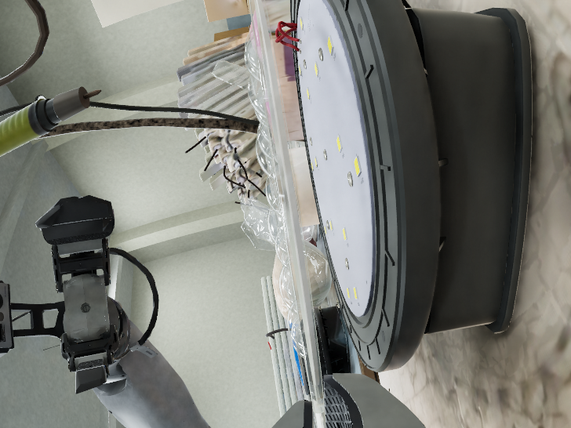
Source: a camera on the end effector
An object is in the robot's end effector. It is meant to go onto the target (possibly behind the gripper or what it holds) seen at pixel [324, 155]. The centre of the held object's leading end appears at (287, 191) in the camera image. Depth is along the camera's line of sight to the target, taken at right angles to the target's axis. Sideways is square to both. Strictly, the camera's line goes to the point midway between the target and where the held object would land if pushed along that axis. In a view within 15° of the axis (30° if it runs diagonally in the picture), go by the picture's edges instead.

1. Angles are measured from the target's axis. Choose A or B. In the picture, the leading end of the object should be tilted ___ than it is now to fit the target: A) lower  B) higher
B

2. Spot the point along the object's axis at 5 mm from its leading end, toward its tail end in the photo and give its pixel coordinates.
(276, 193)

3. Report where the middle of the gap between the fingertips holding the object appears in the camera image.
(319, 403)

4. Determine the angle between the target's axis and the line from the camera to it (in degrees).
82°

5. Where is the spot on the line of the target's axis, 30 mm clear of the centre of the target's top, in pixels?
(259, 166)

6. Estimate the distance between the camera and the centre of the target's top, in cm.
18.4 cm

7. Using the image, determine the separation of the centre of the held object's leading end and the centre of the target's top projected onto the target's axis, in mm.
19.5 mm

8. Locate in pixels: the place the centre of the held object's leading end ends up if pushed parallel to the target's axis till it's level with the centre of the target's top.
(330, 185)
